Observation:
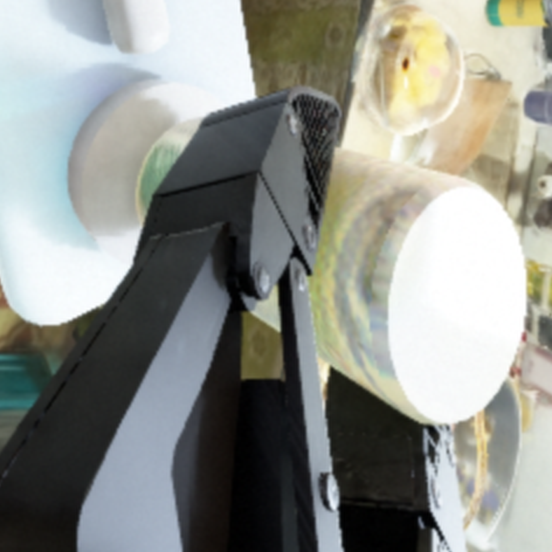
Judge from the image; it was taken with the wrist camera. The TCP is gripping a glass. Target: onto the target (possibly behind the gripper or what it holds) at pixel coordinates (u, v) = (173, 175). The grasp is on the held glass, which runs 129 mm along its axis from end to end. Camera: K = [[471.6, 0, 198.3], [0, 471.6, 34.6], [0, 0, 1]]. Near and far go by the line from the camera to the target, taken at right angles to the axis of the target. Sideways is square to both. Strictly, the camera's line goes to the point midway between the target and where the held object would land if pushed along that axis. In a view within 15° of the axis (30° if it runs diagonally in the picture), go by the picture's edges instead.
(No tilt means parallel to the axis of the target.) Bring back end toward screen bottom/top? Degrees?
Toward screen bottom, 2°
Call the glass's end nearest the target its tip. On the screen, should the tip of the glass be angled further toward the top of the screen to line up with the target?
Yes
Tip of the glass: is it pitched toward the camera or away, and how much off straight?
Away, 5°
